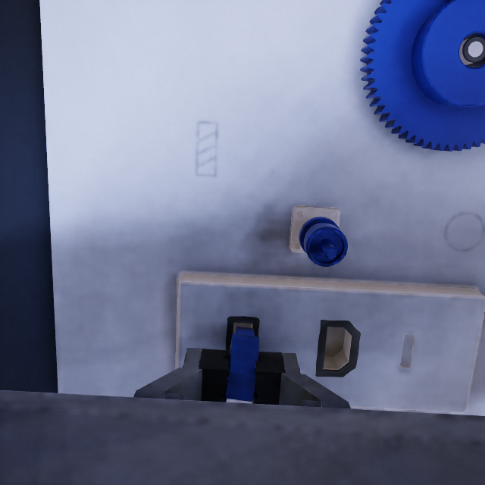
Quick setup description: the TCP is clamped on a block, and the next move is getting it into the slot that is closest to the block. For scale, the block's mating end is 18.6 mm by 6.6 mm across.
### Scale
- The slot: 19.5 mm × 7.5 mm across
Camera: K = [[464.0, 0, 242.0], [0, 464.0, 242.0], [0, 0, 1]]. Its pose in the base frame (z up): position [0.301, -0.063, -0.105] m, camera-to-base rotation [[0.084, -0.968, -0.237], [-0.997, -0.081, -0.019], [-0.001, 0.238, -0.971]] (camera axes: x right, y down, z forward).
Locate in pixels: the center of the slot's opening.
(241, 346)
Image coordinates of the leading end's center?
(241, 349)
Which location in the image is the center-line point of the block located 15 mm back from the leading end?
(241, 370)
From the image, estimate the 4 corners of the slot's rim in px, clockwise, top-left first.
(233, 322), (253, 323), (250, 369), (231, 368)
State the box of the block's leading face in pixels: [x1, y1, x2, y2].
[229, 325, 253, 372]
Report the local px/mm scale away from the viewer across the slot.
2.4
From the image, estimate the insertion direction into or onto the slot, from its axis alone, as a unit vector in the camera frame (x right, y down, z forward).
[0.00, -0.24, 0.97]
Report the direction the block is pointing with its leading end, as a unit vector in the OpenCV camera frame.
[0.00, -0.25, 0.97]
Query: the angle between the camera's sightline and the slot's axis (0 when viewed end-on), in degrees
26
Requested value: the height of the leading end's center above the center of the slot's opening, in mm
4.3
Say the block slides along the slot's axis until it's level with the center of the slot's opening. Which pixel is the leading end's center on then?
(241, 344)
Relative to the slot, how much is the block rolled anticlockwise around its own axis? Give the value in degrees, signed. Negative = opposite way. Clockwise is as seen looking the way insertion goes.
-6
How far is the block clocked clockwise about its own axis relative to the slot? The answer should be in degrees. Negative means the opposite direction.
6
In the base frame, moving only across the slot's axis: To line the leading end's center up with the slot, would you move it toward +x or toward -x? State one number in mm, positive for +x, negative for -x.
-0.7
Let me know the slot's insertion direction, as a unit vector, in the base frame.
[0.00, 0.00, -1.00]
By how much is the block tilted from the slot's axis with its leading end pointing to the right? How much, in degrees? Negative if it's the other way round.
0
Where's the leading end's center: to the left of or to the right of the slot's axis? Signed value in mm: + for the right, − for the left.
-0.2
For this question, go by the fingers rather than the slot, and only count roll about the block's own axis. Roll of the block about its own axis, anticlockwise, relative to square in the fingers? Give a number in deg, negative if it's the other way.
-5
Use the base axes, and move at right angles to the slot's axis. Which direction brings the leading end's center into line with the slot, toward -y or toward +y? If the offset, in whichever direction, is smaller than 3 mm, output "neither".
neither
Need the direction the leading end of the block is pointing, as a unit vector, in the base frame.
[0.01, 0.00, -1.00]
